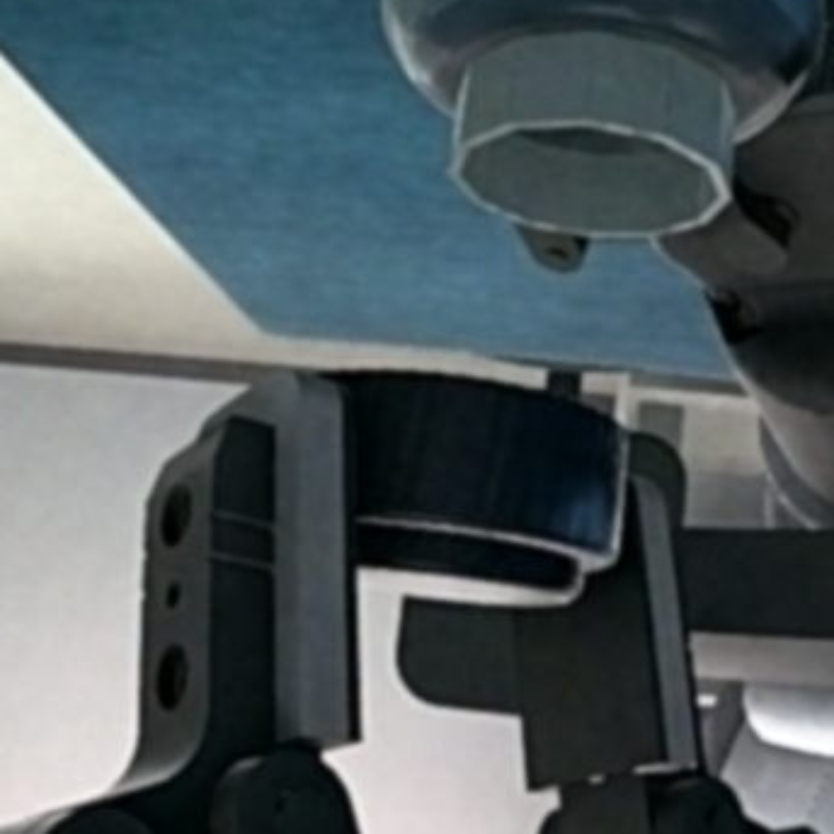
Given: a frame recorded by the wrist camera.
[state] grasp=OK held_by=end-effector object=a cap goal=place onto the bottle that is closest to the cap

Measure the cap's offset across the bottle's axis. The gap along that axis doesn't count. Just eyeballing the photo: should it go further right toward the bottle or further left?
It should go further right.
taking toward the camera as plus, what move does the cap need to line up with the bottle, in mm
-3.1 mm
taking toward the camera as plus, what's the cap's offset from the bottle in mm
+3.1 mm
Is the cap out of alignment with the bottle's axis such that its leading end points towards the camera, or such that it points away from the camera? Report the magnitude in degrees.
Away, 1°
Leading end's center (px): (450, 415)
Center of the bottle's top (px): (587, 184)
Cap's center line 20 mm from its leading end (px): (427, 585)
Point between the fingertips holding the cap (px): (441, 496)
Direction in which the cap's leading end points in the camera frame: [0.12, -0.97, 0.20]
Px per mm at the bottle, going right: 7.9
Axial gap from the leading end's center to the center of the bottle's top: 32.2 mm
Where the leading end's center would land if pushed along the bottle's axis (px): (482, 162)
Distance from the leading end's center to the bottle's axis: 13.7 mm
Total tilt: 1°
